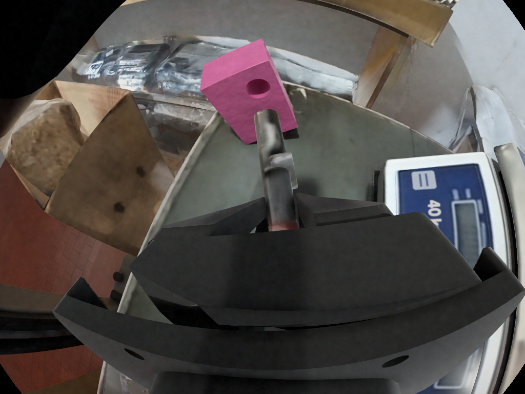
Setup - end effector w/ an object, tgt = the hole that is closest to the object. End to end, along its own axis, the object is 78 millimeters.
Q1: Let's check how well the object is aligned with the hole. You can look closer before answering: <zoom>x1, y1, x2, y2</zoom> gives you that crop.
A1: <zoom>170, 60, 330, 220</zoom>
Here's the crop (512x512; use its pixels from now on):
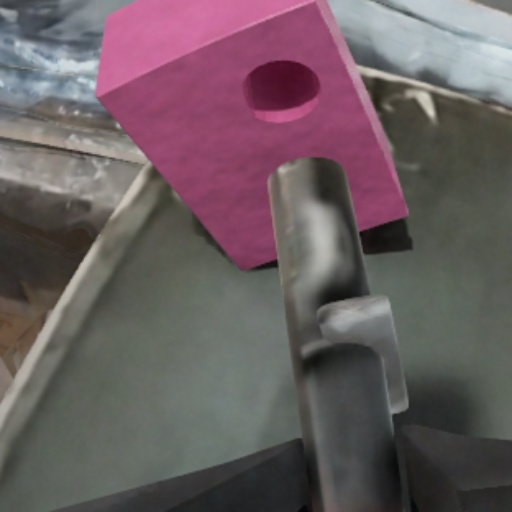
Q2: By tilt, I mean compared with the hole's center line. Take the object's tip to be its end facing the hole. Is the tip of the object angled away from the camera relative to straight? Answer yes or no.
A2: no
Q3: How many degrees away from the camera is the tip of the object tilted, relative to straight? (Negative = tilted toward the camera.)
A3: -10°
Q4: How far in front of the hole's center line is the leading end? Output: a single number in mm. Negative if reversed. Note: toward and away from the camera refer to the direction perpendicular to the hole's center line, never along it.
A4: 0
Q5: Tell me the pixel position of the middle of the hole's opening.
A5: (280, 92)
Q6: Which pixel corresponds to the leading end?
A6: (306, 178)
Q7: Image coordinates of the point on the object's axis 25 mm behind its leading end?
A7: (324, 286)
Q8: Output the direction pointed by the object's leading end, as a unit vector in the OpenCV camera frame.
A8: [-0.13, -0.96, 0.24]
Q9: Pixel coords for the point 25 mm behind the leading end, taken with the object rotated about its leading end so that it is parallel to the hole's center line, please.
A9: (323, 274)
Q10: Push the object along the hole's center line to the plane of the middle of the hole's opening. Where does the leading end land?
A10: (289, 91)
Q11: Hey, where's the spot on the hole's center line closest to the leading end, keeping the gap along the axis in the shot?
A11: (296, 179)
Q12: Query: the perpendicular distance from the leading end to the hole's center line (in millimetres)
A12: 2 mm
